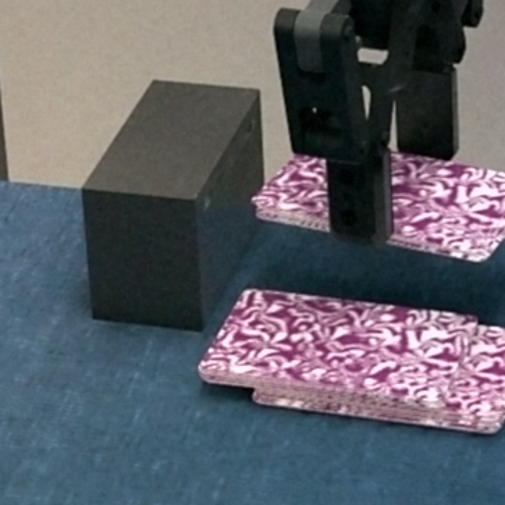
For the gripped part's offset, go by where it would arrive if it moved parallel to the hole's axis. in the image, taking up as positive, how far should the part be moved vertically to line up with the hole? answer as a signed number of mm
+2.0 mm
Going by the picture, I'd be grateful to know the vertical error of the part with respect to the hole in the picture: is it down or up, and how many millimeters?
Down, 2.0 mm
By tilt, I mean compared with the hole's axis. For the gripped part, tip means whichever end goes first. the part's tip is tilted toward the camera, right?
no
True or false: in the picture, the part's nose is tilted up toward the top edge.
True
